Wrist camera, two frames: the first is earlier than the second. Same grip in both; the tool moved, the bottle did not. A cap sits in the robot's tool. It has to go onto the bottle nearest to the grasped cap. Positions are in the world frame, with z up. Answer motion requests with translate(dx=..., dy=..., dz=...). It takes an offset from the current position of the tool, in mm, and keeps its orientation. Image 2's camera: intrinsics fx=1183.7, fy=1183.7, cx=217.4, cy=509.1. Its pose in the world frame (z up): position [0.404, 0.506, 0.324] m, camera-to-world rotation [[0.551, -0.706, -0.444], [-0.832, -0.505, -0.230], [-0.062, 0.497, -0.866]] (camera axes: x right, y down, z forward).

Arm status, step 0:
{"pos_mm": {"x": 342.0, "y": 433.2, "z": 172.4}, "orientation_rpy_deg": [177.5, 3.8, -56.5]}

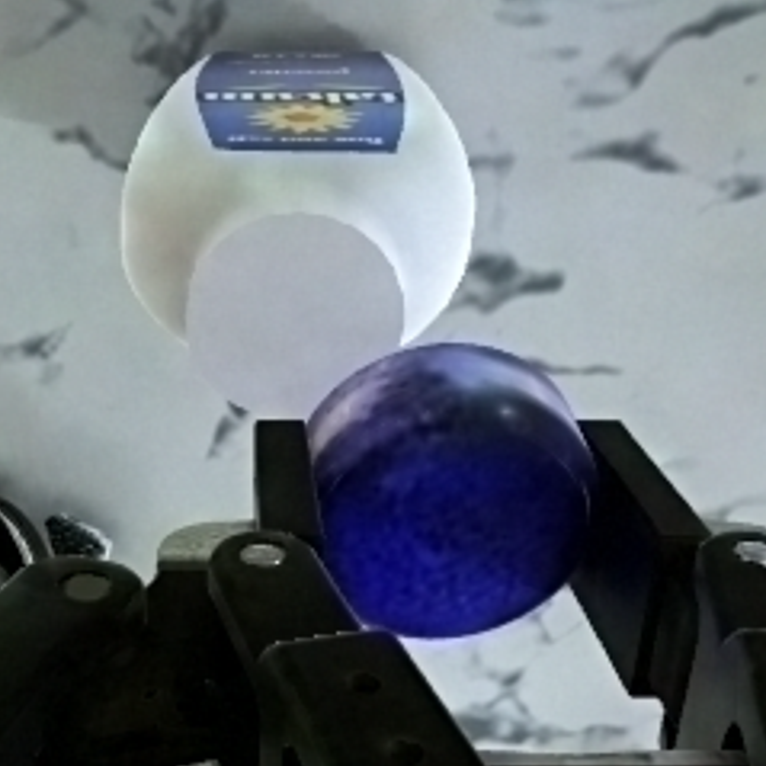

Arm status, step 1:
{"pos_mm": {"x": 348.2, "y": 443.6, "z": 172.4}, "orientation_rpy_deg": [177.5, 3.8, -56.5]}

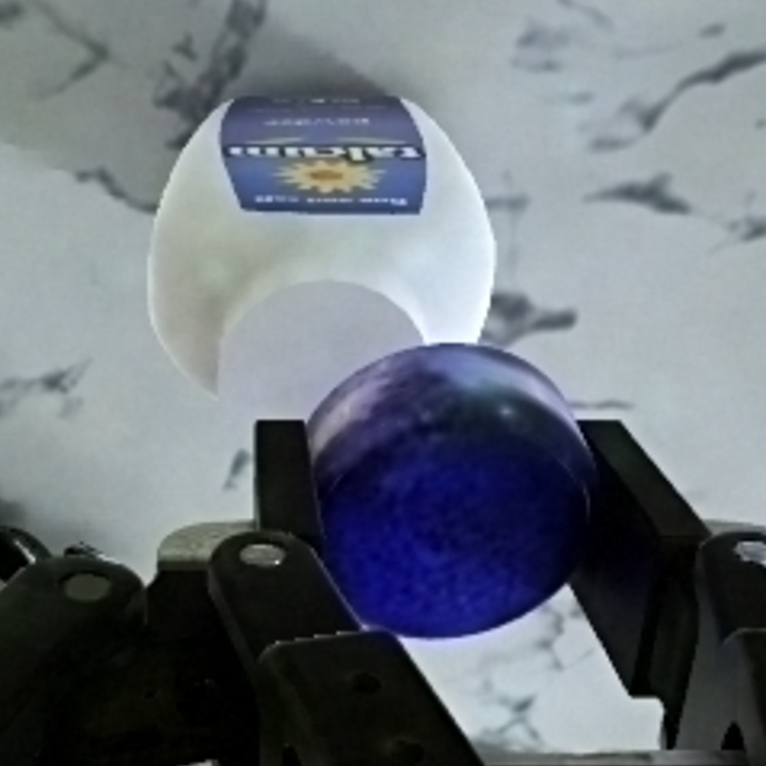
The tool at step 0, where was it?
{"x": 342.0, "y": 433.2, "z": 172.4}
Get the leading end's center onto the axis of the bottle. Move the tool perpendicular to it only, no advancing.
translate(dx=-11.1, dy=10.4, dz=0.0)
